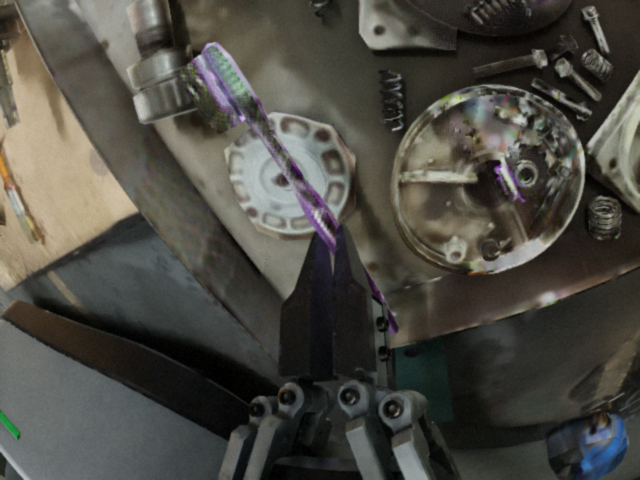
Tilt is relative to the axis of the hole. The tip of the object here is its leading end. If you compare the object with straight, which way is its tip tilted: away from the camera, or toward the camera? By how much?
Away from the camera, 7 degrees
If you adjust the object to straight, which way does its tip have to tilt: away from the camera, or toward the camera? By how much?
Toward the camera, 7 degrees
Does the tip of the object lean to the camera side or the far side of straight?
It leans to the far side, by 7°.
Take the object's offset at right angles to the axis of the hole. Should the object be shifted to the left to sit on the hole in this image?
No
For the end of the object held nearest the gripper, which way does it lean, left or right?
left
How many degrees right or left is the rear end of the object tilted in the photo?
7° left.
